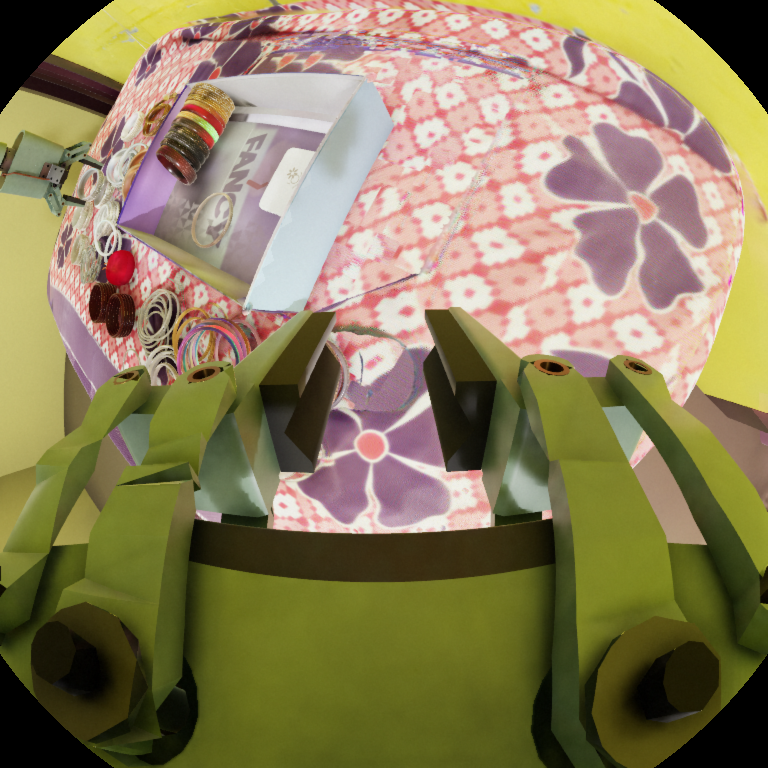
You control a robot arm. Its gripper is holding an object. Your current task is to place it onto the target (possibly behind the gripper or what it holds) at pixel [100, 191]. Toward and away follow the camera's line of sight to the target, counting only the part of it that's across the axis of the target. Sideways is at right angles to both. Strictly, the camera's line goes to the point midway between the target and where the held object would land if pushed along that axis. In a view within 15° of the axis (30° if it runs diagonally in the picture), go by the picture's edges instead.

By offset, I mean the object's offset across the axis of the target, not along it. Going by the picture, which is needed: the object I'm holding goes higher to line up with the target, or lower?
lower

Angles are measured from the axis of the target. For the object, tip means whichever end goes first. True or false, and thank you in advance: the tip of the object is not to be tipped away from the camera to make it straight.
True

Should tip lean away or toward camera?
toward

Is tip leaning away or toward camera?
away
